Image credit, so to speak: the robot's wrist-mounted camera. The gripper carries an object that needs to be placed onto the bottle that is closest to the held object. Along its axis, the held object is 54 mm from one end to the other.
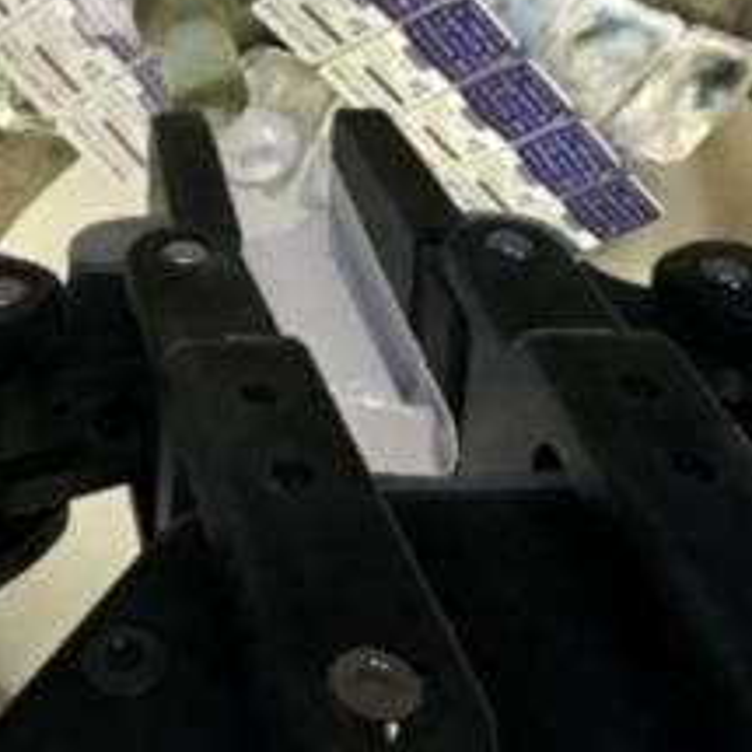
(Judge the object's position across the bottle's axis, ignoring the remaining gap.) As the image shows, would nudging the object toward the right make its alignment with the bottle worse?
Yes
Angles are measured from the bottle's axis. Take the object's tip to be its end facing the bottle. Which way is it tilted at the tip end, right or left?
left
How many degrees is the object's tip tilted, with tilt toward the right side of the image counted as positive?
-2°
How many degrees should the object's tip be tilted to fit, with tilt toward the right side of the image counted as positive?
2°
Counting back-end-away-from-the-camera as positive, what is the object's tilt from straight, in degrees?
-5 degrees
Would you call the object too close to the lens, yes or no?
No
